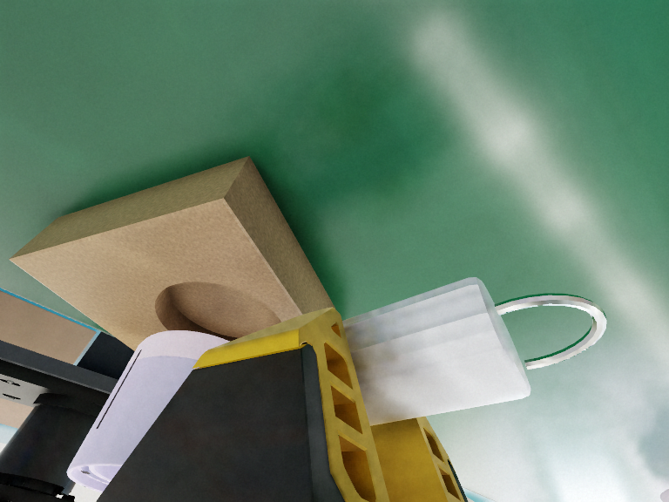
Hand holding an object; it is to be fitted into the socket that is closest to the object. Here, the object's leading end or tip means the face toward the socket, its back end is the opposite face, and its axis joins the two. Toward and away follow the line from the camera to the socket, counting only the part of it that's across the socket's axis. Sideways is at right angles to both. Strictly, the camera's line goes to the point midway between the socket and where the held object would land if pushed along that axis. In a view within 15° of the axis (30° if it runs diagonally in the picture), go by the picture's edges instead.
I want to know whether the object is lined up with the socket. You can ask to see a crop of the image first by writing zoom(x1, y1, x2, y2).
zoom(80, 180, 340, 440)
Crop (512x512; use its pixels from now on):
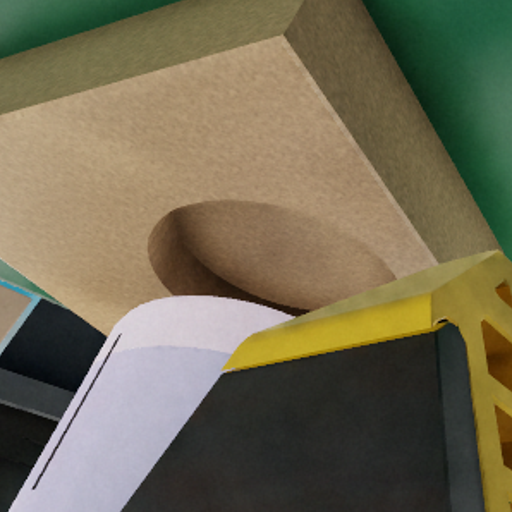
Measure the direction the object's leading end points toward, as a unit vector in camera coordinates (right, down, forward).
[0.06, -0.67, 0.74]
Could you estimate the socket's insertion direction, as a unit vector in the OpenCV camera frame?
[0.10, -0.68, 0.73]
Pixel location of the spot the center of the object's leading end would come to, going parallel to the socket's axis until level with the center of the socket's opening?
(267, 303)
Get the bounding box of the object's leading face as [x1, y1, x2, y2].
[117, 292, 362, 417]
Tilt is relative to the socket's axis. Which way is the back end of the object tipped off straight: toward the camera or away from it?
The back end is tipped toward the camera.
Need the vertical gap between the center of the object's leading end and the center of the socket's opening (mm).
17.9 mm
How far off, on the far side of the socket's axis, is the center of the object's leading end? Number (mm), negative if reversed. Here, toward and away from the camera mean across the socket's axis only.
11.2
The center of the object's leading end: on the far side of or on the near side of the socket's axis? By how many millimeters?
Far side, 11.2 mm
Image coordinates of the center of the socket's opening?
(277, 285)
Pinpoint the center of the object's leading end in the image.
(243, 362)
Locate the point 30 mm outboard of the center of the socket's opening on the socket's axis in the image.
(233, 391)
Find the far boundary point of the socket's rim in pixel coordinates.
(254, 340)
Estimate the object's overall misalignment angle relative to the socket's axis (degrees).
2 degrees
